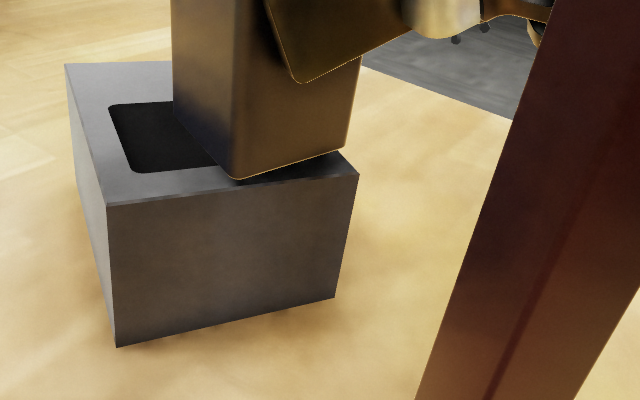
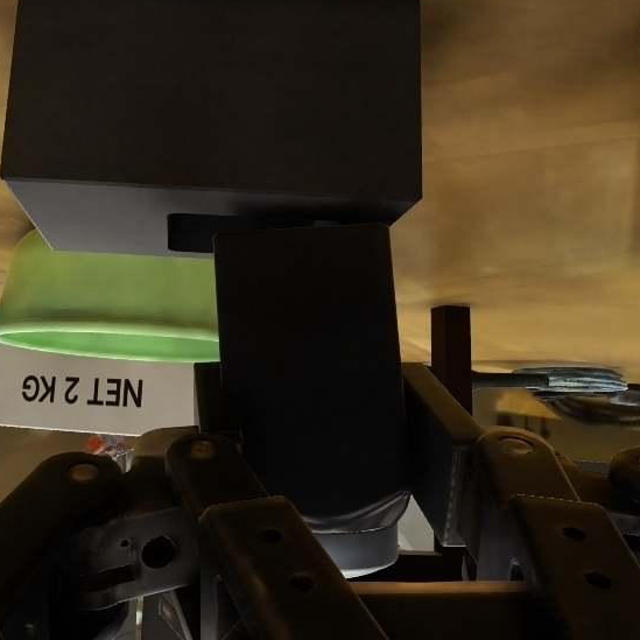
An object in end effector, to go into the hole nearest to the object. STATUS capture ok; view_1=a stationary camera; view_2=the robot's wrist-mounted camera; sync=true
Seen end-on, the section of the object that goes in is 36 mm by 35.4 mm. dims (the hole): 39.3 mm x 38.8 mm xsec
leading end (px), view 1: [259, 129]
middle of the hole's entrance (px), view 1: [191, 130]
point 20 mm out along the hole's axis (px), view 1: [192, 61]
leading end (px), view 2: [300, 241]
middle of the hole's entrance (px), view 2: [246, 237]
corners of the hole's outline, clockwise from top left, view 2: [166, 212], [345, 221], [312, 258], [167, 250]
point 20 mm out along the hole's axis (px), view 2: [243, 318]
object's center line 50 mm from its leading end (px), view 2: [311, 471]
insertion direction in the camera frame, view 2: [0.06, -0.98, 0.20]
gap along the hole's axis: 4 mm
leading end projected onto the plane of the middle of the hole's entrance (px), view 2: [300, 223]
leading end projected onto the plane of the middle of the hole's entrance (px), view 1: [257, 143]
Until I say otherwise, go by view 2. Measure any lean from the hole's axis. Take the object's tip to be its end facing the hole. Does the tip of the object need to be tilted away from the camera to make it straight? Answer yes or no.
yes
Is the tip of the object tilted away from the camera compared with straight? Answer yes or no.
no
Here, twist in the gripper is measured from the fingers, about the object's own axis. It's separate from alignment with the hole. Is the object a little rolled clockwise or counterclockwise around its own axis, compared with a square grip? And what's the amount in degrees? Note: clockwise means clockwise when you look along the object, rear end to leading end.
counterclockwise, 11°
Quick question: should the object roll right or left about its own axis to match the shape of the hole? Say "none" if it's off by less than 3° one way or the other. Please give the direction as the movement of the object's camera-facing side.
right
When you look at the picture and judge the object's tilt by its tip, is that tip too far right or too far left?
The tip is too far left.
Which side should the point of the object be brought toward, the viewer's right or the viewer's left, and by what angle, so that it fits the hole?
The viewer's right, 4°
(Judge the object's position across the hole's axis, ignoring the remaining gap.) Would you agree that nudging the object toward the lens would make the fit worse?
Yes
